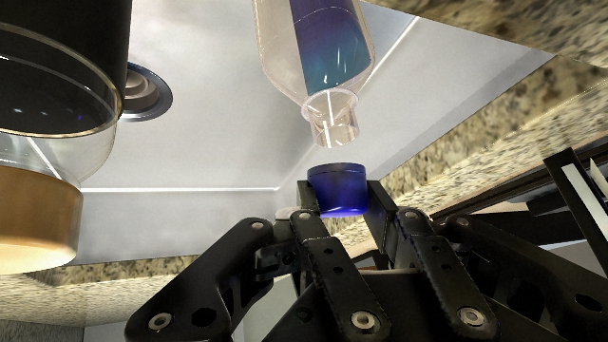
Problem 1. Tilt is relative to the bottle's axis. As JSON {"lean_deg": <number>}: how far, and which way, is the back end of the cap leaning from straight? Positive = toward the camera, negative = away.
{"lean_deg": -8}
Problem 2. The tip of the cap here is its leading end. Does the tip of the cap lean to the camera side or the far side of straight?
It leans to the camera side, by 8°.
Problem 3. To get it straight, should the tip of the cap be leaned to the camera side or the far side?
Lean it 8° to the far side.
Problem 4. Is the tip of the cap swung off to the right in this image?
Yes.
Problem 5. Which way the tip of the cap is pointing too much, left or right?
It points too much to the right.
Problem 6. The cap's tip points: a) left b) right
b
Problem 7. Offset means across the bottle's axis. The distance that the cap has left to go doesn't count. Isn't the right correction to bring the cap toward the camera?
Yes
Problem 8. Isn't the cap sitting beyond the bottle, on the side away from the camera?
Yes
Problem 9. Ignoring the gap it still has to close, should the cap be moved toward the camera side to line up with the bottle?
Yes
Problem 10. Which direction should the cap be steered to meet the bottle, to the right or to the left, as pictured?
It should be steered to the right.
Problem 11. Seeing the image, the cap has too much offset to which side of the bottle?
The left
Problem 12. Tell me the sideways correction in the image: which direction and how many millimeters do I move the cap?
Right, 4.3 mm
